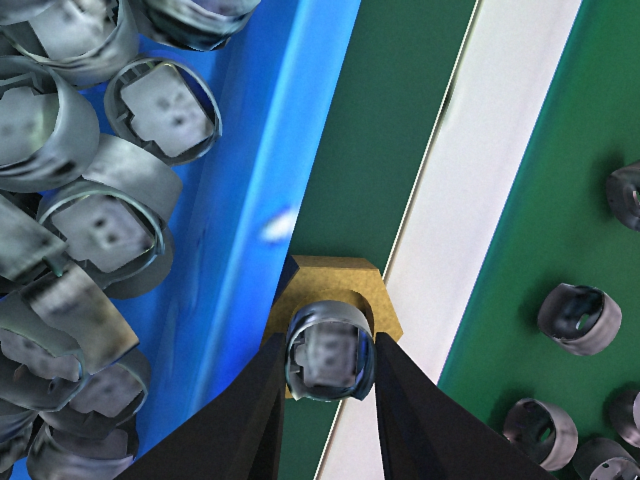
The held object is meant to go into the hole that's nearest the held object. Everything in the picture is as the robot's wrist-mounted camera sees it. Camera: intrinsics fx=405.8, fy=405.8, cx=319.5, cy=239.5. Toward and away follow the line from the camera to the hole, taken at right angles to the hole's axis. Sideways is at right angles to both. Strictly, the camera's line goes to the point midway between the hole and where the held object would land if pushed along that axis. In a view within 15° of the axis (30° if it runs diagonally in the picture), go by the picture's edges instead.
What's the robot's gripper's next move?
Swing the held object's tail end 11° right and 7° away from the camera, pivoting on its leading end. Move the held object 2.3 mm right and 5.3 mm away from the camera. Then slide it straight in.
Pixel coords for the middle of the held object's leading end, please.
(328, 343)
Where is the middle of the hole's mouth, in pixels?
(331, 335)
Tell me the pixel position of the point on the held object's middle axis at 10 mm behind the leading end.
(330, 361)
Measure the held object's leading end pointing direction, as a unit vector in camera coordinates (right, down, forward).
[-0.04, -0.23, 0.97]
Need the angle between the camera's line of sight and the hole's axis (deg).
32°
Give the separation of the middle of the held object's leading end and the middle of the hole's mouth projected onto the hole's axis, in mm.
11.6 mm
